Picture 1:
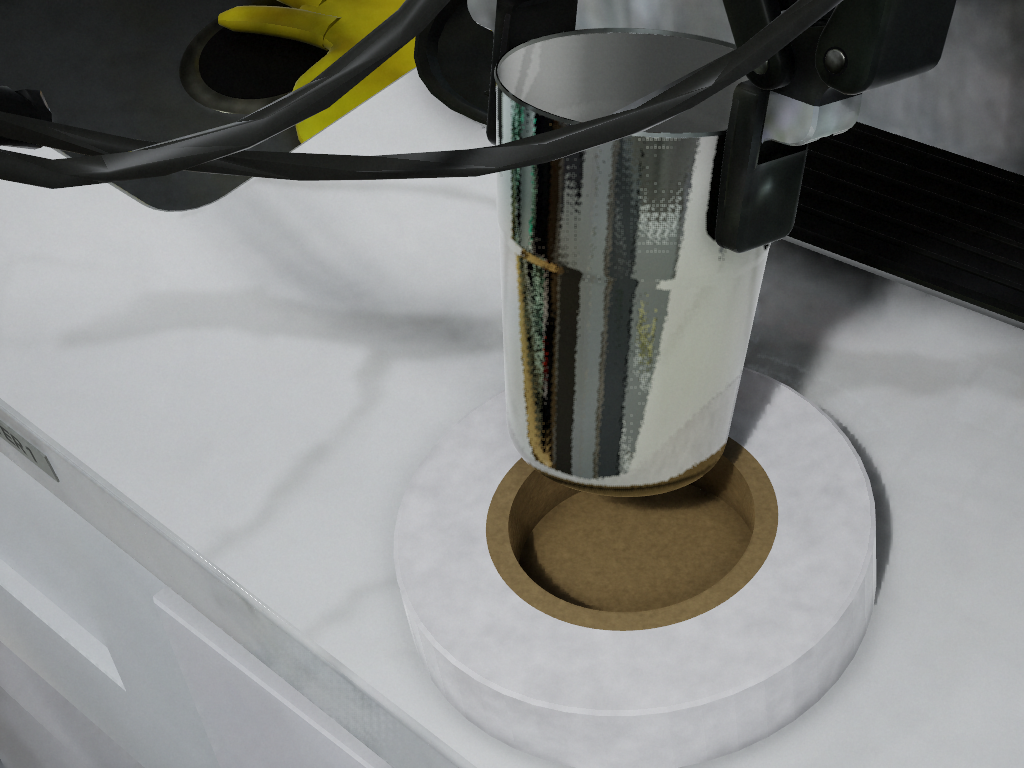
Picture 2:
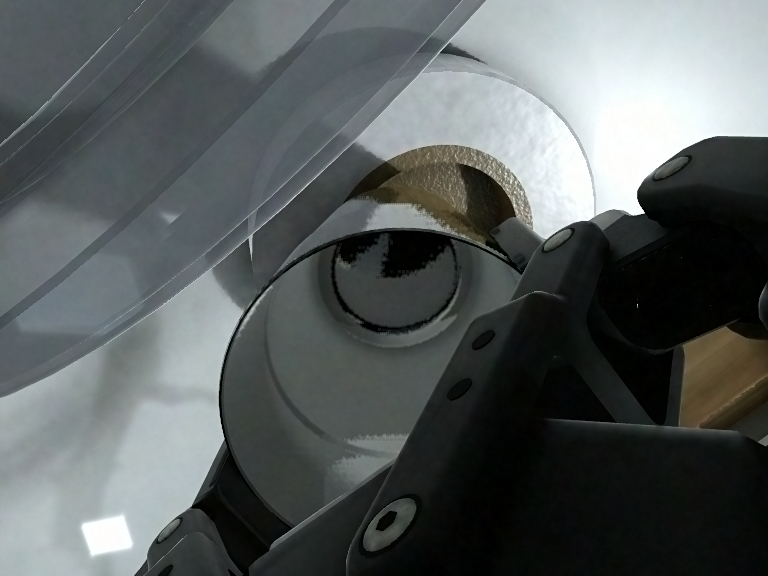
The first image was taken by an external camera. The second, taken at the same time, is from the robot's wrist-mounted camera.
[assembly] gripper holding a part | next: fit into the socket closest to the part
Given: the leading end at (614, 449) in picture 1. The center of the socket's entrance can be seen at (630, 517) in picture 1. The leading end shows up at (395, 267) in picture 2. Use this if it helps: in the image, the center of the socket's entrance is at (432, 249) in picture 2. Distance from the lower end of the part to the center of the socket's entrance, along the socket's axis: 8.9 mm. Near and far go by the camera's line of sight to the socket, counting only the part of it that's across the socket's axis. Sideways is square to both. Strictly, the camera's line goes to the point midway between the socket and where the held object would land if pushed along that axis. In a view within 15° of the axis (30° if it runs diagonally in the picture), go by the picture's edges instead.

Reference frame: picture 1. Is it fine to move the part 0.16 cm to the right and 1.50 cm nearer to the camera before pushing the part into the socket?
No. Swing the part's tail end 11° to the left and 14° nearer to the camera, pivoting on its leading end. Then make that move, and push it straight in.
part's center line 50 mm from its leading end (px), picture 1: (628, 270)
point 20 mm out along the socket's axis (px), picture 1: (623, 461)
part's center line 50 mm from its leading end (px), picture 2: (398, 322)
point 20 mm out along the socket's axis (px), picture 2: (450, 277)
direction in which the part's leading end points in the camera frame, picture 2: [0.00, -0.30, 0.95]
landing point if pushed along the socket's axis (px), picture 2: (388, 255)
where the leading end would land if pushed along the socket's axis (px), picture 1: (618, 474)
